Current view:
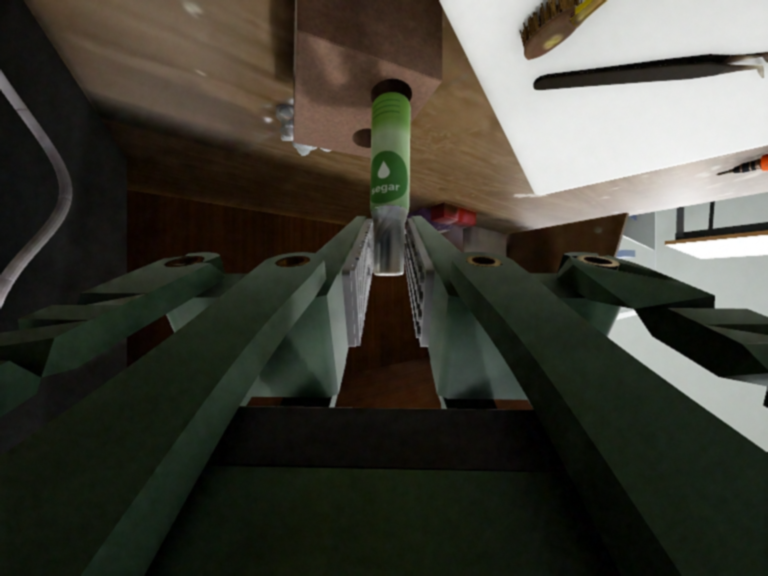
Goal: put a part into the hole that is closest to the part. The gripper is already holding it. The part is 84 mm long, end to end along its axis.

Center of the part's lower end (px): (390, 105)
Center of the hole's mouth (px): (391, 96)
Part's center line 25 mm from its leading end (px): (391, 155)
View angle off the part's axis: 53 degrees
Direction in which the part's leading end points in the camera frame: [0.00, -1.00, 0.02]
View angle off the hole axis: 52 degrees
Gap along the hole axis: 7.1 mm

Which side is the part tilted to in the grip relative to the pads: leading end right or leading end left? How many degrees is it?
0 degrees

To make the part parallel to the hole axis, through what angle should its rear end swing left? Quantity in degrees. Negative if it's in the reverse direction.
0

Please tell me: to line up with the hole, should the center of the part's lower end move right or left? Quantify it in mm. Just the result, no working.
0.0 mm

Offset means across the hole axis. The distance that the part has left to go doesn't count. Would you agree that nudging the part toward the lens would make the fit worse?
Yes
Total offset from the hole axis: 2.9 mm
